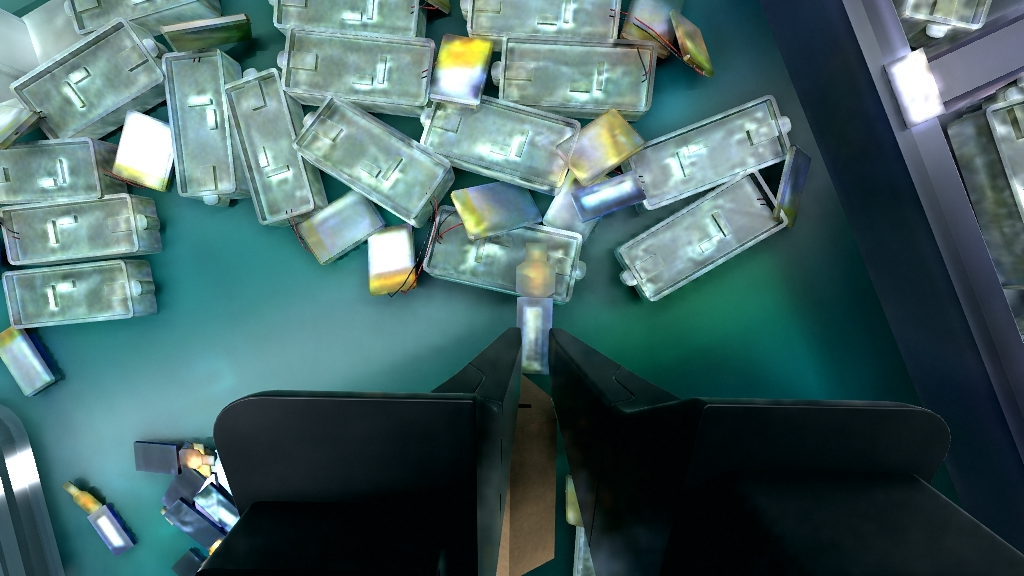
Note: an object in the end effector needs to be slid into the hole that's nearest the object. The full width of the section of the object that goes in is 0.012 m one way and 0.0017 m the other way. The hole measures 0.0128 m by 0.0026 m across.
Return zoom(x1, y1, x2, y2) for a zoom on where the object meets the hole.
zoom(390, 200, 630, 440)
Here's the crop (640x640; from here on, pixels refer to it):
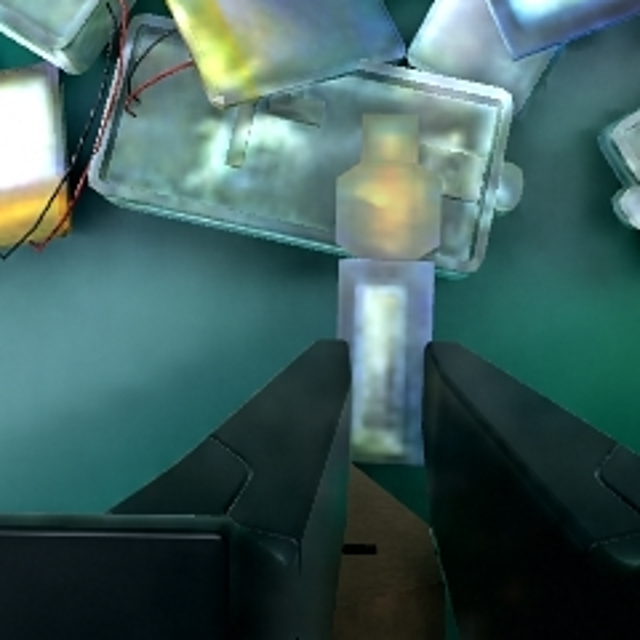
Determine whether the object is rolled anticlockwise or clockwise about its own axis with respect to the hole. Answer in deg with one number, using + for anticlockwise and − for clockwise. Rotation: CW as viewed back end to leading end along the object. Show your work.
Across its leading end, its midline runs from [334, 460] to [428, 465]
Matched to the hole, that would run from [334, 461] to [428, 463]
So it's rolled about 6° clockwise
Answer: -6
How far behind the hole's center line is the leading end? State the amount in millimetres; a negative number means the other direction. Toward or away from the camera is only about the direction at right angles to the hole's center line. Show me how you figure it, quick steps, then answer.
Leading end at [381, 462], hole at [324, 548]
Gap along the axis ≈ 9.0 mm
Pushed straight in, it lands at [380, 532]
Its miss has a component of 17.9 px away from the viewer
Scale that way ≈ 3.35 px/mm
Offset = 17.9 / 3.35 = 5.3 mm
Answer: 5.3
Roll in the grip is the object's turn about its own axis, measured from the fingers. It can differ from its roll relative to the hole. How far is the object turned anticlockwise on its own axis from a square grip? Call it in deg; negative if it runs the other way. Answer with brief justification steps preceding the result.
Across its leading end, its midline runs from [334, 460] to [428, 465]
Square in the fingers, that would run from [334, 462] to [428, 463]
So it's rolled about 7° clockwise
Answer: -7
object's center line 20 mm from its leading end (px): [384, 305]
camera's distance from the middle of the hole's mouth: 11.2 cm
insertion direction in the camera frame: [-0.01, 1.00, 0.07]
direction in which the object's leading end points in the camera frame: [-0.02, 1.00, 0.02]
